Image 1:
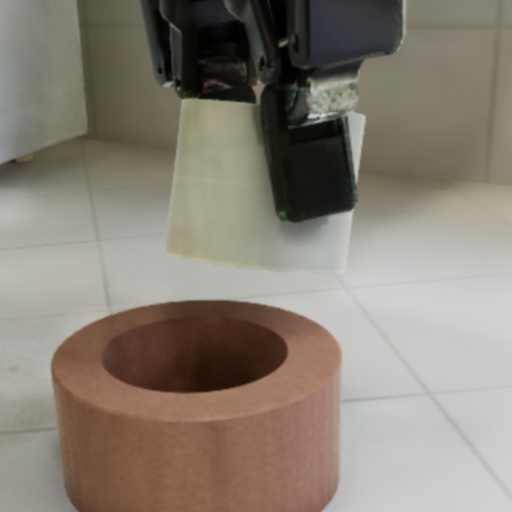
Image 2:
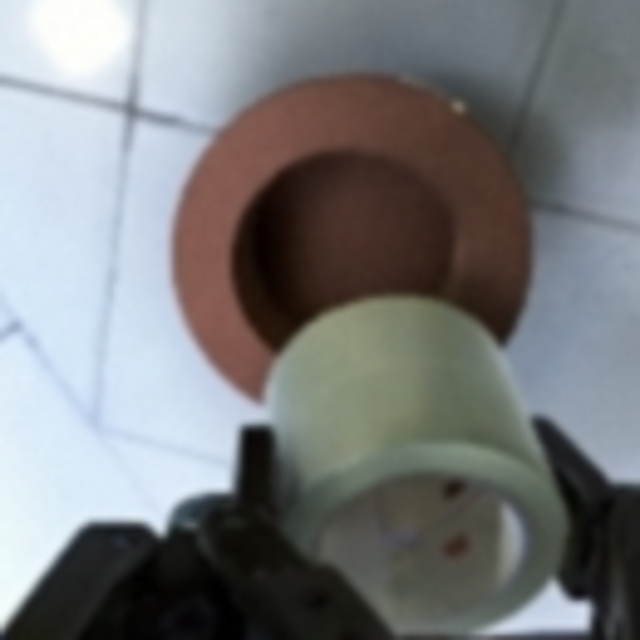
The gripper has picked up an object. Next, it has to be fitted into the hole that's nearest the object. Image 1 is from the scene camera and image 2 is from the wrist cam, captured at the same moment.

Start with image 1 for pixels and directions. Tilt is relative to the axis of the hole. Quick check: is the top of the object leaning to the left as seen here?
No.
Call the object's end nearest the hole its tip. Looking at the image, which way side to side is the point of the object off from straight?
Left
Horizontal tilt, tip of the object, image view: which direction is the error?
Left
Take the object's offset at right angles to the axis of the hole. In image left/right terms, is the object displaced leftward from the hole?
No
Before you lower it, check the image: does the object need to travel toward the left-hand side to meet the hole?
Yes
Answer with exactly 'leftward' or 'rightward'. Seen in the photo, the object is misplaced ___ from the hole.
rightward
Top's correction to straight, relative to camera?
15° toward the camera.
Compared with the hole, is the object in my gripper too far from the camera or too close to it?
It's too far from the camera.
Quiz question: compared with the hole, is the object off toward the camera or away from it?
Away from it
